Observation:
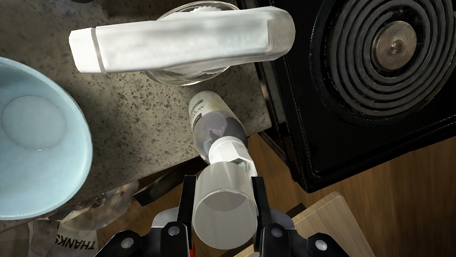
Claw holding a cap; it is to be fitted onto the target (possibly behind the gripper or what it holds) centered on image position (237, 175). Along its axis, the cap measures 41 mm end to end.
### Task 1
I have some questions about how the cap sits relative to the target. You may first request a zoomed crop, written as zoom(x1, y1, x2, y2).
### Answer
zoom(150, 107, 300, 257)
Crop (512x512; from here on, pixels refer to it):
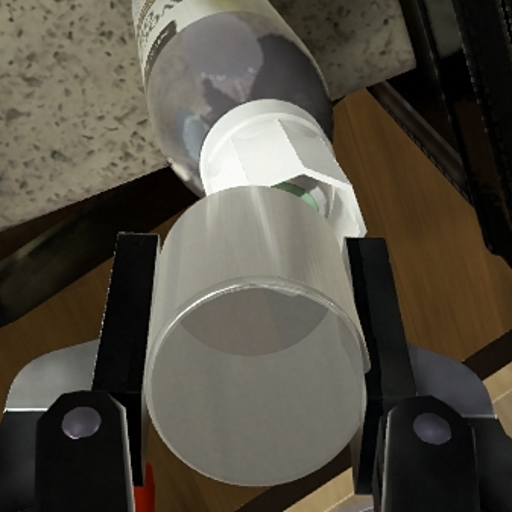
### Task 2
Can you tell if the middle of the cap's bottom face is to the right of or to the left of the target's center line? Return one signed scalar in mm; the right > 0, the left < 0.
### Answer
-11.6
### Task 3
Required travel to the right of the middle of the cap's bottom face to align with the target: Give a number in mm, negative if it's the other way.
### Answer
11.6
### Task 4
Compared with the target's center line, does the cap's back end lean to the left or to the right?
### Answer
Left
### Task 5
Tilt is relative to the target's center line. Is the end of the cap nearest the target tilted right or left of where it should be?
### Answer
right
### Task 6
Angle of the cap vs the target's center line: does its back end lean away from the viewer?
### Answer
No
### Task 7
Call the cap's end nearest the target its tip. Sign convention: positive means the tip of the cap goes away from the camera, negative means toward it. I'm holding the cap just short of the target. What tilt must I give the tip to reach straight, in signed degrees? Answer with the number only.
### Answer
-10
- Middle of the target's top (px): (297, 233)
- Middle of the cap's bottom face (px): (251, 274)
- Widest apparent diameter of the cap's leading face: 186 px
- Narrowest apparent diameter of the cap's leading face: 174 px
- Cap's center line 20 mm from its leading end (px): (253, 322)
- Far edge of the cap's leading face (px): (281, 355)
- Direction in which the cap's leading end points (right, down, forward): [-0.04, -0.18, 0.98]
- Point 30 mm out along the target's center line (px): (334, 315)
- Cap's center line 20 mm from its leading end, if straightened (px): (270, 335)
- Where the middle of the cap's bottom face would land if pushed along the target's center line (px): (240, 240)
